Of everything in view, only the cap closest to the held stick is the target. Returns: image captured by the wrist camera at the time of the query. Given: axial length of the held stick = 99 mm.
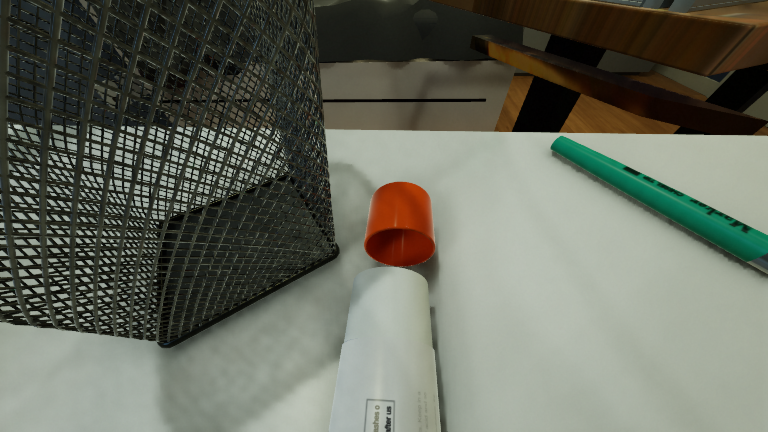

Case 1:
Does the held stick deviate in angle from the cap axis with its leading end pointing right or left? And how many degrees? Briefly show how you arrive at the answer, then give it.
Leading end at [390, 285]
30 mm back along its center line: [385, 399]
If it were straight, that would be at [383, 399]
The difference has a component of 1.9 px right
At about 4.01 px/mm, that's 1.9 / 4.01 = 0.5 mm
Its rear end leans asin(0.5 / 30) = 1° that way, so its leading end points left
So: Left, 1°
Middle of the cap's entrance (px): [399, 249]
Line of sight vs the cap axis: 57°
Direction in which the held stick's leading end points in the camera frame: [0.06, -0.74, 0.67]
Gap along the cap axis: 15.6 mm
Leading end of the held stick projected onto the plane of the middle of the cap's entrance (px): [392, 246]
